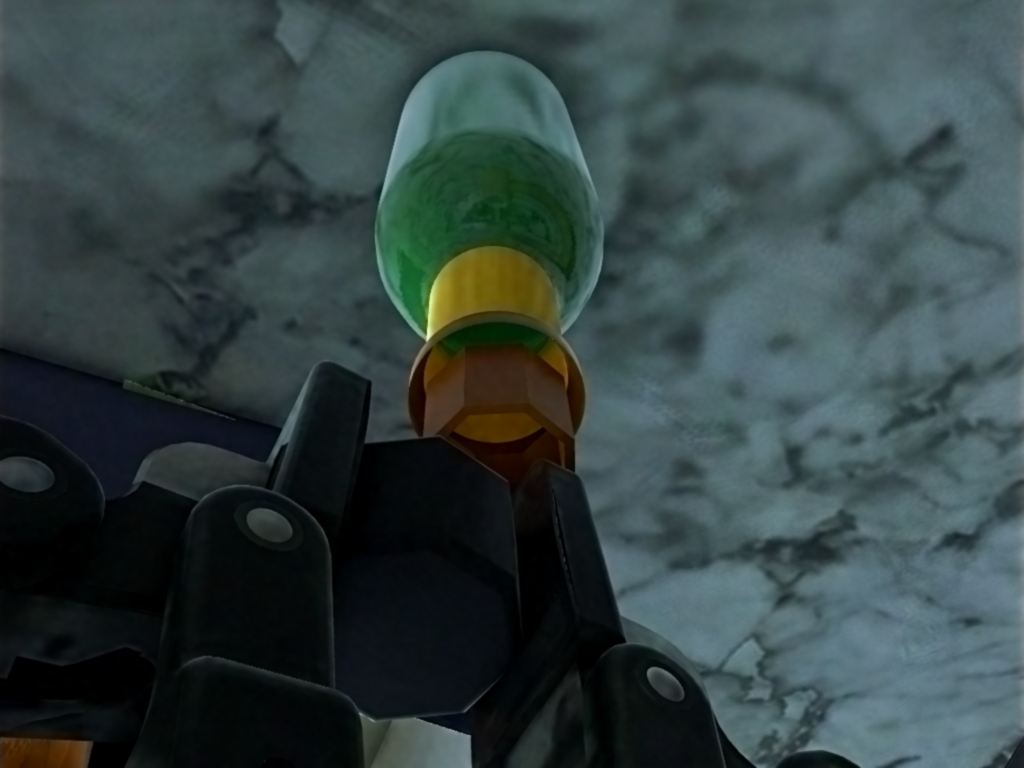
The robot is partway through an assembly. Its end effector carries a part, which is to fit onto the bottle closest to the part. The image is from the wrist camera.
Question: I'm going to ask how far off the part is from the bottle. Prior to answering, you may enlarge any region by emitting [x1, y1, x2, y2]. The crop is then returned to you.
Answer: [190, 188, 770, 768]
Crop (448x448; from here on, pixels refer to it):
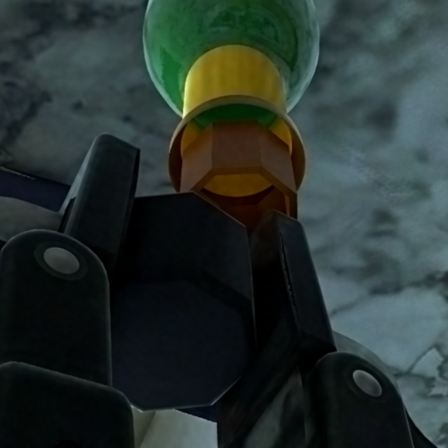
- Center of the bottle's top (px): (239, 218)
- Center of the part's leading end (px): (171, 256)
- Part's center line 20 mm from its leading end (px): (164, 340)
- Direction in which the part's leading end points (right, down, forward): [-0.04, -0.46, 0.89]
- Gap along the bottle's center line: 12.2 mm
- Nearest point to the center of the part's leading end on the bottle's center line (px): (241, 259)
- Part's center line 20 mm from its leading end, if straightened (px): (164, 342)
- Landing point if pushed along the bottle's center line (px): (175, 215)
